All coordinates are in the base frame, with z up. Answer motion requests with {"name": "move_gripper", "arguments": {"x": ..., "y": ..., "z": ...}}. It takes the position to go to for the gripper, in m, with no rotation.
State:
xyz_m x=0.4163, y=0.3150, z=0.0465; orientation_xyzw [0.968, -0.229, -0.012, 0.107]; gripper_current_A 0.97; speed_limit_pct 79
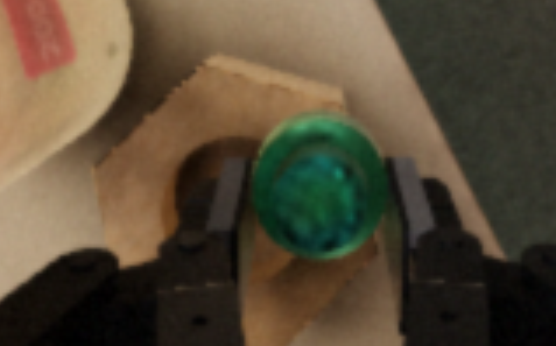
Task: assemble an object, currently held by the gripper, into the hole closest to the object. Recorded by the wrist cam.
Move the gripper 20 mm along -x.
{"name": "move_gripper", "arguments": {"x": 0.3963, "y": 0.3150, "z": 0.0465}}
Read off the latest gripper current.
0.97 A
